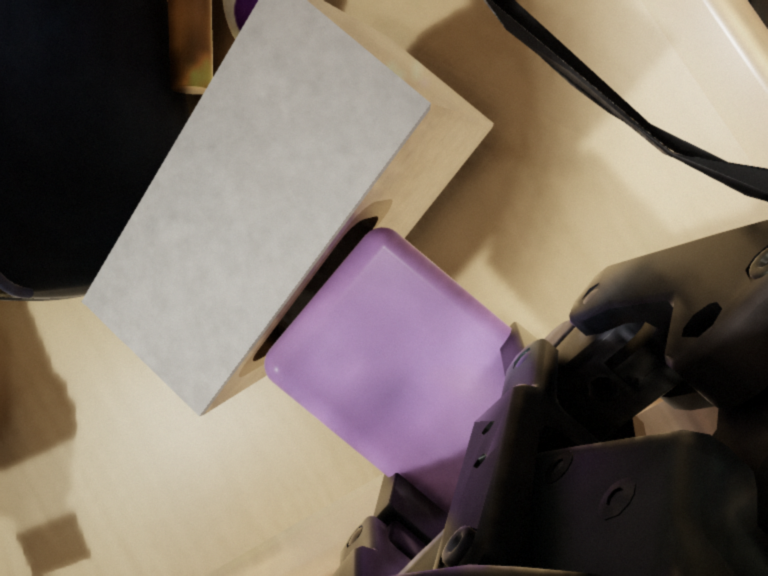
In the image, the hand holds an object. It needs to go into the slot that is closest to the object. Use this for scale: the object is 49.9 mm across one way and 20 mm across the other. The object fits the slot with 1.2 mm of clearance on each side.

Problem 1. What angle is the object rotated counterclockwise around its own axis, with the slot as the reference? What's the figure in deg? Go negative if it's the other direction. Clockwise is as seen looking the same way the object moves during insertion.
-22
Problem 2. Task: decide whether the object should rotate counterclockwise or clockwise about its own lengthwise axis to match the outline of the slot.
Counterclockwise
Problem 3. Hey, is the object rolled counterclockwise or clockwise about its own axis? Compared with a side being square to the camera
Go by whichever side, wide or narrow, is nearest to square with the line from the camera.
Counterclockwise
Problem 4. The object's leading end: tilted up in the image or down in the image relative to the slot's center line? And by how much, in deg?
Down, 3°
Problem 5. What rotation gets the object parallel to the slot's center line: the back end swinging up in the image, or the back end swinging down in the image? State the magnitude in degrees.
Down, 3°
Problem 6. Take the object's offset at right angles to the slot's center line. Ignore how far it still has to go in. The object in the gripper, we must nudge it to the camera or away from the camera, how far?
Away from the camera, 9.1 mm.
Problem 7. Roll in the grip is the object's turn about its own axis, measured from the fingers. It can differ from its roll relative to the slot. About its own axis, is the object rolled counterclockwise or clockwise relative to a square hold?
Clockwise
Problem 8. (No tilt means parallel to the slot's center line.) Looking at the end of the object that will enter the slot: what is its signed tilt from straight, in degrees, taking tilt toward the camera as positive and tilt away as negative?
10°
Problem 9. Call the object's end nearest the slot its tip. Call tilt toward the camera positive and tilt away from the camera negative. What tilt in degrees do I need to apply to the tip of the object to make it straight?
-10°
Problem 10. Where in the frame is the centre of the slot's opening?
[315, 290]
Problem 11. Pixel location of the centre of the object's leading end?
[318, 291]
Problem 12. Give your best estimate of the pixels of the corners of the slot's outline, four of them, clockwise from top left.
[354, 221], [384, 214], [283, 345], [245, 367]
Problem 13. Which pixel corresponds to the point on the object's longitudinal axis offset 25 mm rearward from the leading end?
[391, 352]
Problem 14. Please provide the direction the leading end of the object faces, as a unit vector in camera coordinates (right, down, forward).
[-0.77, -0.64, -0.04]
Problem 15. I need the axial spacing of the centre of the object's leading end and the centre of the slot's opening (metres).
0.0028 m
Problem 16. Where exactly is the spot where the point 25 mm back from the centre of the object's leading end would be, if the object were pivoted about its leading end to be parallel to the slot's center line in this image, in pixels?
[388, 356]
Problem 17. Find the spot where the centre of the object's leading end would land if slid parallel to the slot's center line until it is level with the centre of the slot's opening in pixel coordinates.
[310, 284]
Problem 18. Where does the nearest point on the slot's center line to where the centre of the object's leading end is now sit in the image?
[322, 296]
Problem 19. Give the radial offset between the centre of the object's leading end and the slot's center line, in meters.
0.0091 m
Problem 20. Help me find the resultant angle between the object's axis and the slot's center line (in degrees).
10°
